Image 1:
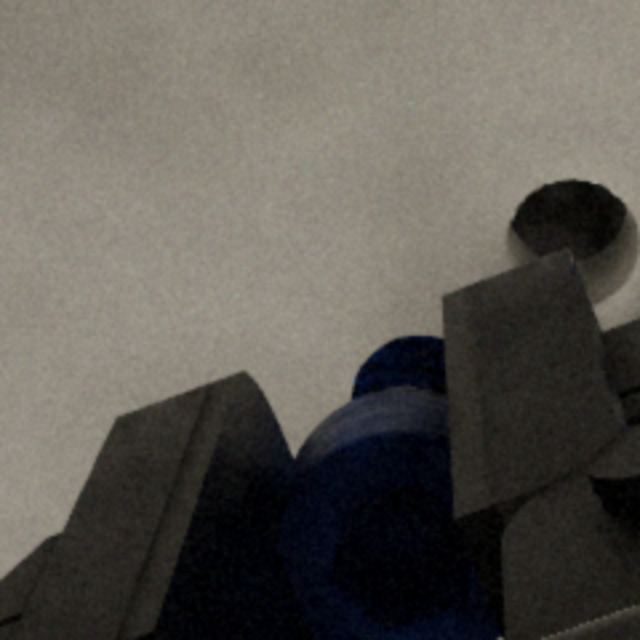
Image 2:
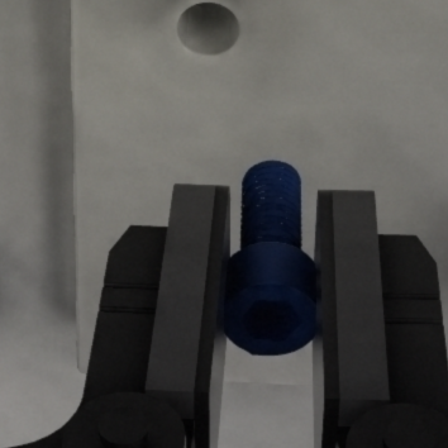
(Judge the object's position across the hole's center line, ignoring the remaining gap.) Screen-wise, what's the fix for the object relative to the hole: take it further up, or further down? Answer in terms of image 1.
Take it further up on the screen.
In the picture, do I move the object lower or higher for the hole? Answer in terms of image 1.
Move it higher in the picture.
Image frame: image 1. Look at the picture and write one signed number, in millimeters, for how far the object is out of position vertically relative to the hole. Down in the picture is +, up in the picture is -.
+1.2 mm
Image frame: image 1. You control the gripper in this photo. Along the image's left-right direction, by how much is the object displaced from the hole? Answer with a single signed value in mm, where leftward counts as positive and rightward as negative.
+9.7 mm
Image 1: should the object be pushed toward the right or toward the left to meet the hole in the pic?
toward the right
